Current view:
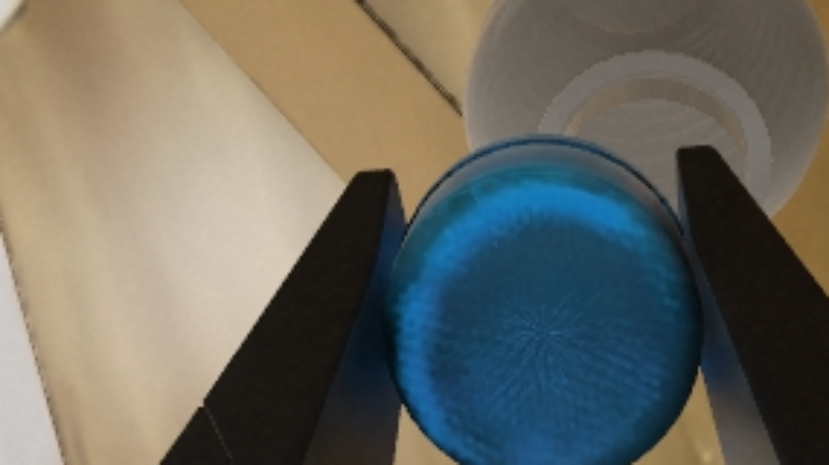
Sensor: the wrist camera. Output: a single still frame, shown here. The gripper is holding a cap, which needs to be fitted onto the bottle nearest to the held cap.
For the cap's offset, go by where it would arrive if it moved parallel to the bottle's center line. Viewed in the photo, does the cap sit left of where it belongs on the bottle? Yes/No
Yes
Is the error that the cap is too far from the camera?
No
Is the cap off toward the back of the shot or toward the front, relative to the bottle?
Toward the front
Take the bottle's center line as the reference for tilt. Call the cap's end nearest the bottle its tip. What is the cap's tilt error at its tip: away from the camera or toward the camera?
The tip is off by 9° away from the camera.
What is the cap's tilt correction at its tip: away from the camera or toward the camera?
The tip needs 9° toward the camera.
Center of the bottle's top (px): [652, 193]
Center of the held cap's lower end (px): [545, 282]
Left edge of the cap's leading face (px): [397, 291]
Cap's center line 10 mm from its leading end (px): [543, 311]
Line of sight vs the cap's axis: 16 degrees
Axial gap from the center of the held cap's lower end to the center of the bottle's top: 33 mm
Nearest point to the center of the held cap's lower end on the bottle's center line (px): [674, 309]
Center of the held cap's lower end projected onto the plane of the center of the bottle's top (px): [548, 172]
